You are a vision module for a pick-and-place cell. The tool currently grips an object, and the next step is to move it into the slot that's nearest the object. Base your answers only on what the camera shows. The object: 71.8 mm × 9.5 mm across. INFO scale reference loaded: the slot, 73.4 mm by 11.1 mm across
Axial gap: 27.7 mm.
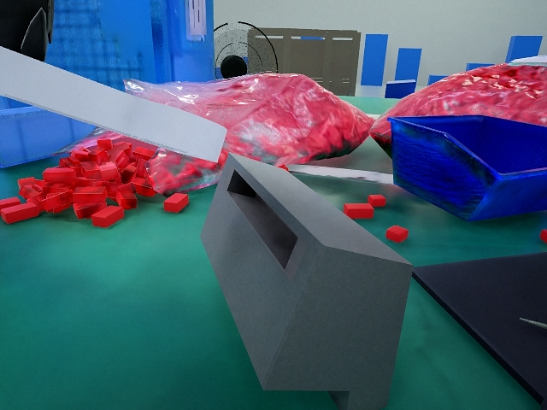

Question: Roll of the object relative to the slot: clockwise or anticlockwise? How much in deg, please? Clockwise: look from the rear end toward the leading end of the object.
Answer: Anticlockwise, 12°
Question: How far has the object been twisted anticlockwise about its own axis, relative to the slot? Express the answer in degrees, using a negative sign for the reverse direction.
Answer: 12
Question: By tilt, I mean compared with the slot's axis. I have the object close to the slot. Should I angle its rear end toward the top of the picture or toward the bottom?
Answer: Bottom
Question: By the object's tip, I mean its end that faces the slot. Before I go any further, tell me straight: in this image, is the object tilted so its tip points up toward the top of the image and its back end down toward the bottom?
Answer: No
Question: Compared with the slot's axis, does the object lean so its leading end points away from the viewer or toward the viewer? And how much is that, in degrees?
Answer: 0°
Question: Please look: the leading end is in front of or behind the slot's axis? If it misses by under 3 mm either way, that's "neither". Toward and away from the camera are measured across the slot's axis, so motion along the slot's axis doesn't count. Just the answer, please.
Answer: neither
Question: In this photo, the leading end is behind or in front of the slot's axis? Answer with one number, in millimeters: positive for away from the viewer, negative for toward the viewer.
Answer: -2.0
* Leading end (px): (199, 144)
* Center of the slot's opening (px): (254, 208)
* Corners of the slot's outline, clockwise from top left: (234, 169), (298, 237), (284, 269), (226, 190)
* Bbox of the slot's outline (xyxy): [226, 169, 298, 269]
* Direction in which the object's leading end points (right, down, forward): [0.86, 0.25, 0.44]
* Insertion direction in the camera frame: [0.87, 0.22, 0.44]
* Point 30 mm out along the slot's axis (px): (178, 190)
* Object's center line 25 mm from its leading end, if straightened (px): (124, 120)
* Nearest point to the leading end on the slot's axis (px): (184, 191)
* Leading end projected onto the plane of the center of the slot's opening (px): (268, 165)
